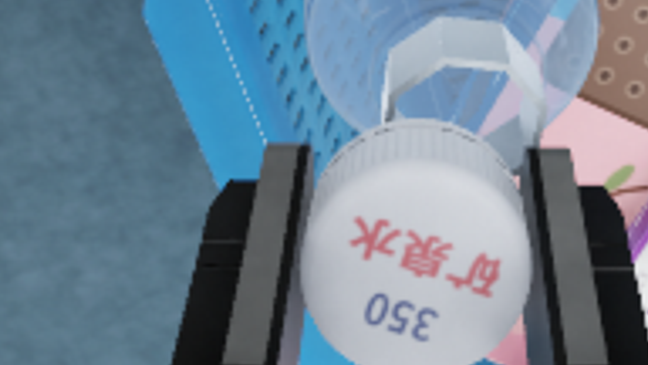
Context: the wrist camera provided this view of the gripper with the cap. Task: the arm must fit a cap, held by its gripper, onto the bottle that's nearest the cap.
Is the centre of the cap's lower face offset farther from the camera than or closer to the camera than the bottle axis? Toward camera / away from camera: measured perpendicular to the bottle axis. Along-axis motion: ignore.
Farther
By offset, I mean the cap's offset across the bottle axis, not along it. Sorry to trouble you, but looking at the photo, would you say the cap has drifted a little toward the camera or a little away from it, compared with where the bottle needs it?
away
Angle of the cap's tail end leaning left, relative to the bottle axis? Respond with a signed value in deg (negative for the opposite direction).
0
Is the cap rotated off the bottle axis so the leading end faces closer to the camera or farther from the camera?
Farther
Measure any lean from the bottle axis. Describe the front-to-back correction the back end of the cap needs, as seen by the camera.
Leaning away from the camera
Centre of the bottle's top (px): (463, 129)
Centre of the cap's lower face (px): (416, 219)
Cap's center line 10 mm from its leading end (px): (416, 250)
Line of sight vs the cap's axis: 25 degrees
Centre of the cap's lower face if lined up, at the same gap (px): (467, 163)
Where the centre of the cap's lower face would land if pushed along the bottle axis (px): (415, 183)
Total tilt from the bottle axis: 15 degrees
